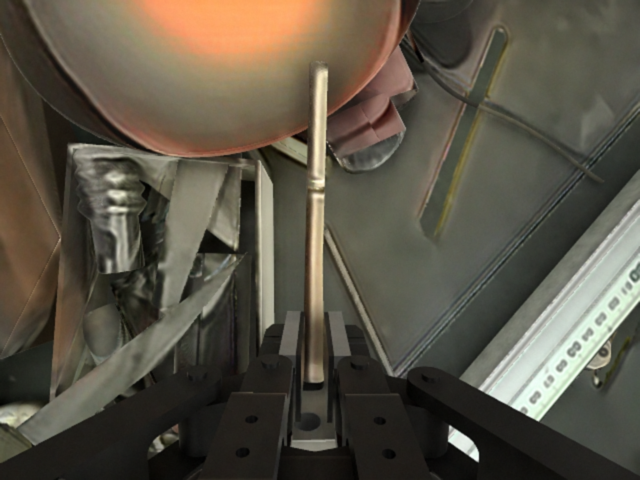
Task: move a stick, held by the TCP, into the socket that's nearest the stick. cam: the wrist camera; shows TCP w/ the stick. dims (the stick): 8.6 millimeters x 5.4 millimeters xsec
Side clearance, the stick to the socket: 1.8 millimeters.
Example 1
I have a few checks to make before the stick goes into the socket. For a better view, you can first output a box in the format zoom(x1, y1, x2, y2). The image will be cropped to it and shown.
zoom(250, 310, 360, 420)
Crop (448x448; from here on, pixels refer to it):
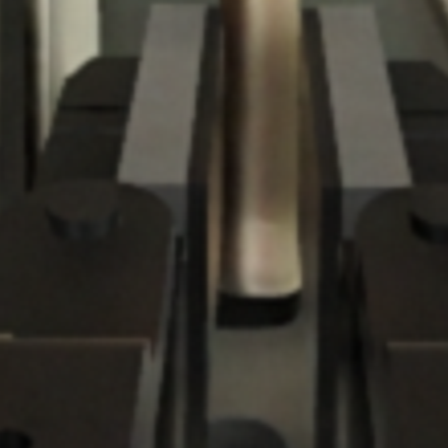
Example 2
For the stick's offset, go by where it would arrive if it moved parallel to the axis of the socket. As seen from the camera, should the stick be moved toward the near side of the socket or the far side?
far
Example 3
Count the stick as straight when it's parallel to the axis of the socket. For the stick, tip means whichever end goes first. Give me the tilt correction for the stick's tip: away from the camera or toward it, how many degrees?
Away from the camera, 2°
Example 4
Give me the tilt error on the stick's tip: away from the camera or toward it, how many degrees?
Toward the camera, 2°
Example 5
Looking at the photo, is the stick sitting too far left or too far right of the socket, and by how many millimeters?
Too far right, 1.9 mm
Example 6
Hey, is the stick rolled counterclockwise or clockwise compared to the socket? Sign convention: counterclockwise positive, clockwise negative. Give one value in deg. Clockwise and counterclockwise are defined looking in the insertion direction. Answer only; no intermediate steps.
1
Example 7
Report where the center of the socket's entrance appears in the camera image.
[238, 299]
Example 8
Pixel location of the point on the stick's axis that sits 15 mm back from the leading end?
[260, 141]
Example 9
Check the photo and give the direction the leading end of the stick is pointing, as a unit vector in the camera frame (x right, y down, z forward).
[-0.02, 0.97, 0.24]
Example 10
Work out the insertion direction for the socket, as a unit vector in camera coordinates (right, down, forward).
[0.01, 0.96, 0.28]
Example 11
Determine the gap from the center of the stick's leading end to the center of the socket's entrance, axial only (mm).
3.2
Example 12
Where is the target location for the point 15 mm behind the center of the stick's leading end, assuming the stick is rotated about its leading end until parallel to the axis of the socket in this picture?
[256, 145]
